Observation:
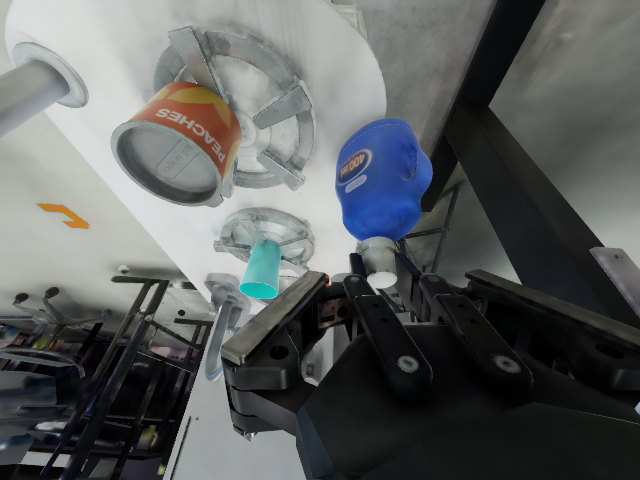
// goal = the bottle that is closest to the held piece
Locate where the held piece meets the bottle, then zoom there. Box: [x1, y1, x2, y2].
[320, 210, 420, 310]
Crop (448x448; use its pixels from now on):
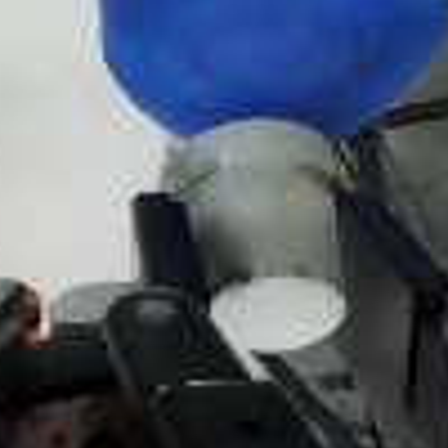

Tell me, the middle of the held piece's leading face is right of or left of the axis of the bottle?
Left

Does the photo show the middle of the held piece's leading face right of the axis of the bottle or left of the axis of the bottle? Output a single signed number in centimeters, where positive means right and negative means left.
-0.7

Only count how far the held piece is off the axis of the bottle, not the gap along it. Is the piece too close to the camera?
No.

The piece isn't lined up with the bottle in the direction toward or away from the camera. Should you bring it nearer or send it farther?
Nearer
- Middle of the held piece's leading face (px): (251, 174)
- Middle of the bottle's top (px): (296, 125)
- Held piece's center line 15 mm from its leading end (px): (264, 256)
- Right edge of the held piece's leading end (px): (338, 161)
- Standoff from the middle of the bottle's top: 0.4 cm
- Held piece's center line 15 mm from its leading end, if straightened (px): (259, 260)
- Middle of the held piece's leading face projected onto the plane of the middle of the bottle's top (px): (248, 151)
